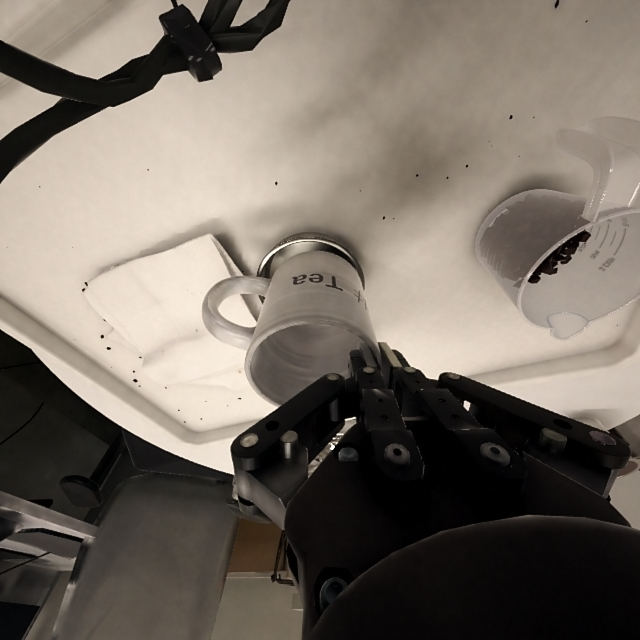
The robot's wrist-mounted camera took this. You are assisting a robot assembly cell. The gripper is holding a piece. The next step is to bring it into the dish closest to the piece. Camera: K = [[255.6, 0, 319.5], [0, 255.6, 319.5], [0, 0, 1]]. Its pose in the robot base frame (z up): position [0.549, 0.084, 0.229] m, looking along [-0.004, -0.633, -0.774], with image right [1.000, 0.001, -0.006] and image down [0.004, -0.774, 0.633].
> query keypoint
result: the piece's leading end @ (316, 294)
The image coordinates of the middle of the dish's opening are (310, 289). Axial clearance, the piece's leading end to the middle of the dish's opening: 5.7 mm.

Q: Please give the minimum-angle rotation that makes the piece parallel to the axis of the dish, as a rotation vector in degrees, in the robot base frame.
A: [3, 0, 0]
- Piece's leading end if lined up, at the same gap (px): (310, 293)
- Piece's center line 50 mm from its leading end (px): (315, 328)
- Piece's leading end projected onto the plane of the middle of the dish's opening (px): (316, 290)
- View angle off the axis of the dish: 33 degrees
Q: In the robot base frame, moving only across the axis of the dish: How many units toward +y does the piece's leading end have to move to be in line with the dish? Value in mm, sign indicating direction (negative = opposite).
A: 0.8
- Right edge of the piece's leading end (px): (361, 296)
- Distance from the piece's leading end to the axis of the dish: 5.4 mm
